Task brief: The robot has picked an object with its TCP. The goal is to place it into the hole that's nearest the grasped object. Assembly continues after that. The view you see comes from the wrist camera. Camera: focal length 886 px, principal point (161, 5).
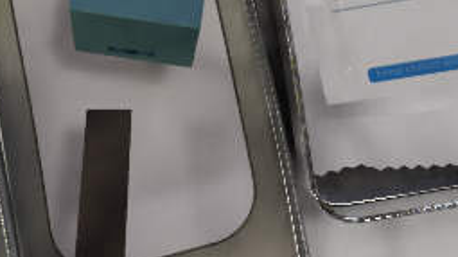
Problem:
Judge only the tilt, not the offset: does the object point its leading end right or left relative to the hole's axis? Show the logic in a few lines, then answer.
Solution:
Leading end at (109, 109)
30 mm back along its center line: (102, 242)
If it were straight, that would be at (86, 241)
The difference has a component of 15.5 px right
At about 4.61 px/mm, that's 15.5 / 4.61 = 3.4 mm
Its tail end leans asin(3.4 / 30) = 7° that way, so its leading end points left
So: Left
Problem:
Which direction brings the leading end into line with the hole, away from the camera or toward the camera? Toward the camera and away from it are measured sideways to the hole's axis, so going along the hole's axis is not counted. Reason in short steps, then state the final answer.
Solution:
Leading end at (109, 109), hole at (131, 51)
Gap along the axis ≈ 17.0 mm
Pushed straight in, it lands at (121, 41)
Its miss has a component of 8.3 px toward the camera
Scale that way ≈ 1.46 px/mm
Offset = 8.3 / 1.46 = 5.7 mm
So: Away
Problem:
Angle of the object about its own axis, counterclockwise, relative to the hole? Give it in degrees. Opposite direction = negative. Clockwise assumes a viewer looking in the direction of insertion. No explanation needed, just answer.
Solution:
-3
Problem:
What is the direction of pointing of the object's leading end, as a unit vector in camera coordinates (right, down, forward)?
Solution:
[0.03, -0.91, 0.40]
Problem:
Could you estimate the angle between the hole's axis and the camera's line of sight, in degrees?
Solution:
70 degrees
